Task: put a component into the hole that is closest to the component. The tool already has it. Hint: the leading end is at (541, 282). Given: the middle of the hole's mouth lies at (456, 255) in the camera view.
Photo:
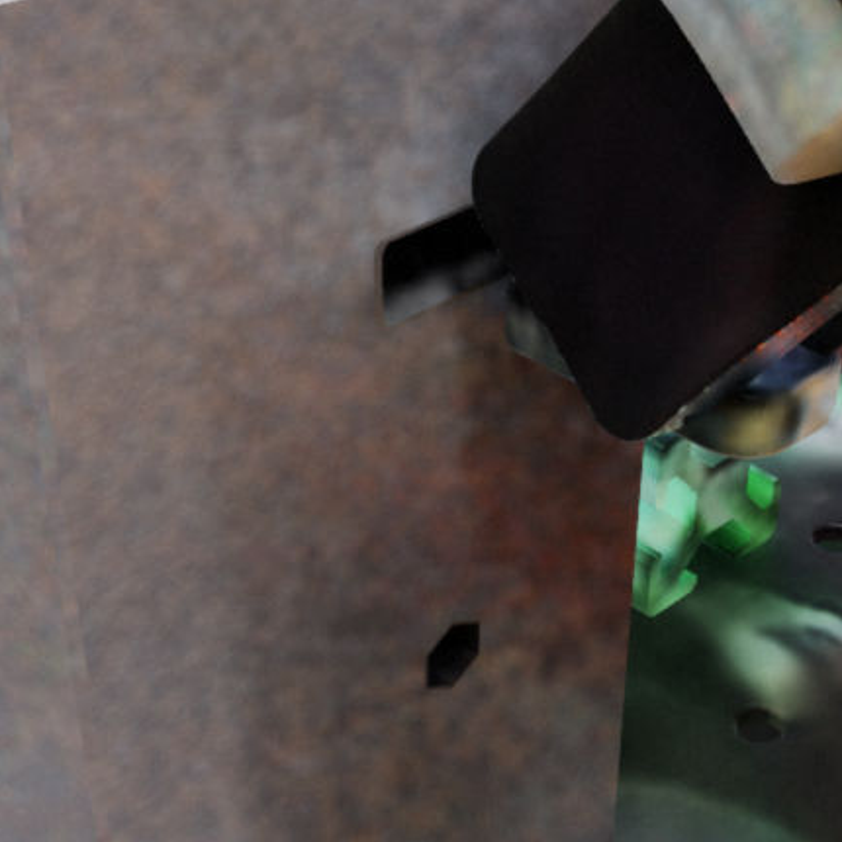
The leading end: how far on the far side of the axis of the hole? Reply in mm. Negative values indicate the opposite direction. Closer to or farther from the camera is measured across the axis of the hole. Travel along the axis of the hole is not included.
9
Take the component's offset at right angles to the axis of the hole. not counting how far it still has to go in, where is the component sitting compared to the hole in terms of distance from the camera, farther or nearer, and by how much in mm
farther, 9 mm
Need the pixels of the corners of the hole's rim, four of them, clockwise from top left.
(381, 245), (525, 184), (523, 264), (383, 329)
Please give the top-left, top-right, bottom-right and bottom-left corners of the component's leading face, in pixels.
(491, 272), (592, 232), (587, 291), (488, 334)
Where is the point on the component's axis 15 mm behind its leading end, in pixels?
(701, 360)
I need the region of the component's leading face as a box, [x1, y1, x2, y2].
[488, 232, 592, 334]
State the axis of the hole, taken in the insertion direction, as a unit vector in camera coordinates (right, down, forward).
[-0.78, -0.41, 0.48]
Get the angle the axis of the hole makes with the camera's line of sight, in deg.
51.5
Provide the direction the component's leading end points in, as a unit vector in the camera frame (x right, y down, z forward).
[-0.77, -0.40, 0.49]
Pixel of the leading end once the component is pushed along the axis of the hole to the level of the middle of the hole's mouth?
(531, 277)
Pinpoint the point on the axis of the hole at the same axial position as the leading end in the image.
(466, 260)
